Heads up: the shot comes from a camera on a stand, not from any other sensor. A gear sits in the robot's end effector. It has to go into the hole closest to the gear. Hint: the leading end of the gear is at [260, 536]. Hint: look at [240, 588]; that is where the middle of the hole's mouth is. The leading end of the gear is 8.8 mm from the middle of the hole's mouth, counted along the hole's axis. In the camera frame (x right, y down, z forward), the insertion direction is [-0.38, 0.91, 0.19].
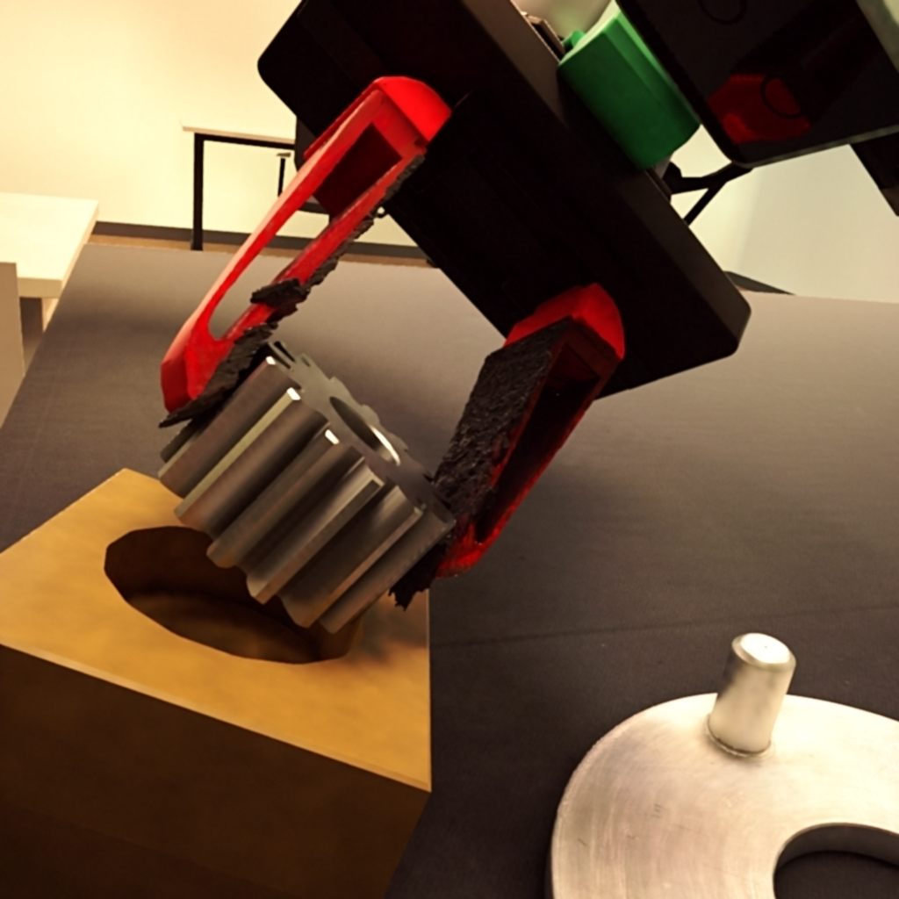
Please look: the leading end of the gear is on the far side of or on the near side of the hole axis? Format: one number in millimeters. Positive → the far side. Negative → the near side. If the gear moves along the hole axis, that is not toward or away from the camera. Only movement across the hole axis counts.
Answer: 2.2

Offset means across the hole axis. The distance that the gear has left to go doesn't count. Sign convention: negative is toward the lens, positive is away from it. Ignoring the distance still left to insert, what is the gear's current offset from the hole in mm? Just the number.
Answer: 2.2

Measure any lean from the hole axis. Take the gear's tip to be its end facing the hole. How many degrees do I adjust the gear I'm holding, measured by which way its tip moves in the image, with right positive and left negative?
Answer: 23°

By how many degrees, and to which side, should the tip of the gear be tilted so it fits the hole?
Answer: 23° to the right
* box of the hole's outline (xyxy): [103, 527, 363, 663]
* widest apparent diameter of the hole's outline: 271 px
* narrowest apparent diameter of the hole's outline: 115 px
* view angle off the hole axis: 65 degrees
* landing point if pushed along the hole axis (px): [243, 583]
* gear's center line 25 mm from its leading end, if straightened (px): [312, 399]
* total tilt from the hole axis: 23 degrees
